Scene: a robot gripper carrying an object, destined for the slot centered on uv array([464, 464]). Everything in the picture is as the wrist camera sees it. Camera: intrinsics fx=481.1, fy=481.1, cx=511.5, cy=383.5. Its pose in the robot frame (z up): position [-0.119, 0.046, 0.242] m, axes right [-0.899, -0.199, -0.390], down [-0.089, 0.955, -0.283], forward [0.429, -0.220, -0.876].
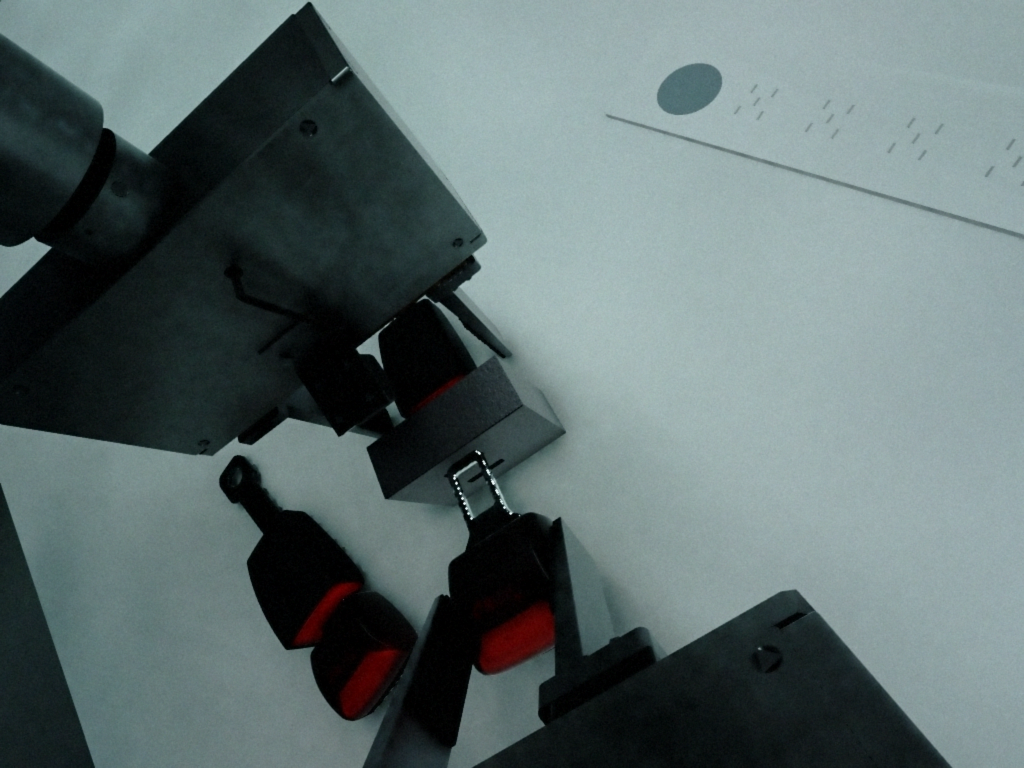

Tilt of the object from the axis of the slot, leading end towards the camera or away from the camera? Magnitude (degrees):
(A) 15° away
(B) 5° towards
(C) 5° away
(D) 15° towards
C
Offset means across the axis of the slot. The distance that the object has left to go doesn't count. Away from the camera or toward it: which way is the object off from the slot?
toward
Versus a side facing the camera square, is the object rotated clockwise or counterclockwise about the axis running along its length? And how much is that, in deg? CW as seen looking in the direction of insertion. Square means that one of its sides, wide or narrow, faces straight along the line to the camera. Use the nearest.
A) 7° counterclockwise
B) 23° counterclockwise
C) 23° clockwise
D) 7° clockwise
B
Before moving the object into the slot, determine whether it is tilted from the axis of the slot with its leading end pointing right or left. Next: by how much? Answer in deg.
2° right
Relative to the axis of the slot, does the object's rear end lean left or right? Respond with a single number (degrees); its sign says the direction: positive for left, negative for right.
+2
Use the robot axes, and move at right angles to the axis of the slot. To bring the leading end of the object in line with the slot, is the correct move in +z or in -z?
-z
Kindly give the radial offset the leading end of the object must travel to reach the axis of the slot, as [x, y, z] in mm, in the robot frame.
[4.8, 4.2, -14.4]
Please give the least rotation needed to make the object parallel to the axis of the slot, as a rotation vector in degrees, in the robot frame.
[-4, -4, 0]
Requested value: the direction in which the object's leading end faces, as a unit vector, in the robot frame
[0.66, -0.75, -0.10]
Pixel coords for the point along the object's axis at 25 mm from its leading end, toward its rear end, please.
(482, 505)
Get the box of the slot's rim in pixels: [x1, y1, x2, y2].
[442, 451, 485, 477]
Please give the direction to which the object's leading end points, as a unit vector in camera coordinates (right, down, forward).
[-0.40, -0.74, 0.53]
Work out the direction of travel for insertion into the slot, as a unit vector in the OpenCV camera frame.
[-0.44, -0.78, 0.45]
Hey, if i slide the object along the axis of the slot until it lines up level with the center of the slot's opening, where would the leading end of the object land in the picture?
(460, 453)
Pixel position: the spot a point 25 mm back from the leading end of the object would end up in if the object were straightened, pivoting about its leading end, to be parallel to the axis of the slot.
(484, 506)
